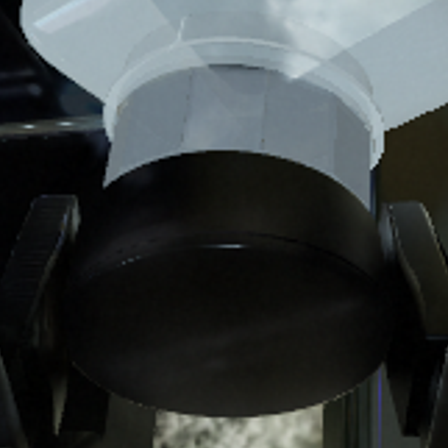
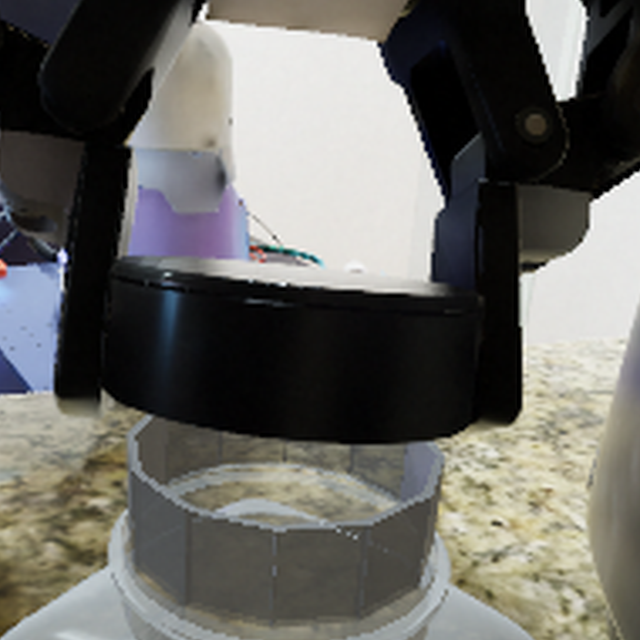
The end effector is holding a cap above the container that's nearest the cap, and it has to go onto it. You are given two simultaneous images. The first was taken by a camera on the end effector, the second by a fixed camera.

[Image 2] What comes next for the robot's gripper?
Tilt the cap's rear end 13.7° towards the camera, pivoting on its leading end. Then push it straight on.
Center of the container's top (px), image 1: (236, 220)
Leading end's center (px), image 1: (230, 257)
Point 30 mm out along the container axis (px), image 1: (222, 378)
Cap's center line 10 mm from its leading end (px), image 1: (229, 303)
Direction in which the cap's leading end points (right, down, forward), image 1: [-0.01, -0.79, 0.62]
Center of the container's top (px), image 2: (284, 444)
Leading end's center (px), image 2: (284, 399)
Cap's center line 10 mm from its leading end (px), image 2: (291, 334)
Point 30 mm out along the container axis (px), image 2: (297, 256)
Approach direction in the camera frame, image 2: [-0.05, 0.91, 0.41]
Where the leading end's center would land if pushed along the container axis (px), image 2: (281, 444)
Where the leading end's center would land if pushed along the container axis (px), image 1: (234, 220)
